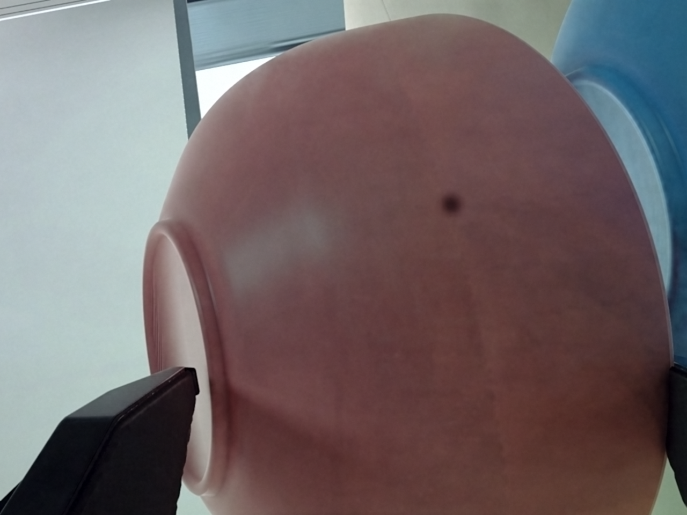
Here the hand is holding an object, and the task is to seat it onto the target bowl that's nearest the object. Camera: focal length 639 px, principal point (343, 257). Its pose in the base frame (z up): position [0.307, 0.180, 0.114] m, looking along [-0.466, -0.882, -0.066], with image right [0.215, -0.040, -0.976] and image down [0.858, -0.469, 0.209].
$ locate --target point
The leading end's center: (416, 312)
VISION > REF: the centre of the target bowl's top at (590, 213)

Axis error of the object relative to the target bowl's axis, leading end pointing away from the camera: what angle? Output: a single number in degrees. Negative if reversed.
24.3
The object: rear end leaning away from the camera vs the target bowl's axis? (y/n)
No
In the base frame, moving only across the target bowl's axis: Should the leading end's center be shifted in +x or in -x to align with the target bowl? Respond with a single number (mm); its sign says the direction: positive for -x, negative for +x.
-2.1
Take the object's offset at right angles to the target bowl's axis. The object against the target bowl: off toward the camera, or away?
away
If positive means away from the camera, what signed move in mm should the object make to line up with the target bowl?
-33.4 mm
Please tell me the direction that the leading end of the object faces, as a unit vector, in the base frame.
[-0.12, -0.40, -0.91]
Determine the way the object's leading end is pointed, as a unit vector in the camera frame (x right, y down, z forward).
[0.88, -0.11, 0.47]
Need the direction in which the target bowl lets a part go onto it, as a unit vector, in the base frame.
[0.00, 0.00, -1.00]
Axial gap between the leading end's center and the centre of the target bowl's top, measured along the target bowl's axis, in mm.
31.2 mm
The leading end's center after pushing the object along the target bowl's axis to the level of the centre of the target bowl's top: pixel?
(542, 285)
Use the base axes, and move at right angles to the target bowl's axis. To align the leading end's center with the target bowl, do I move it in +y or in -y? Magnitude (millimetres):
+y, 35.6 mm
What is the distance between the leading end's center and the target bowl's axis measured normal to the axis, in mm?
35.7 mm
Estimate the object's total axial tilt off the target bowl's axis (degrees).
24.5 degrees
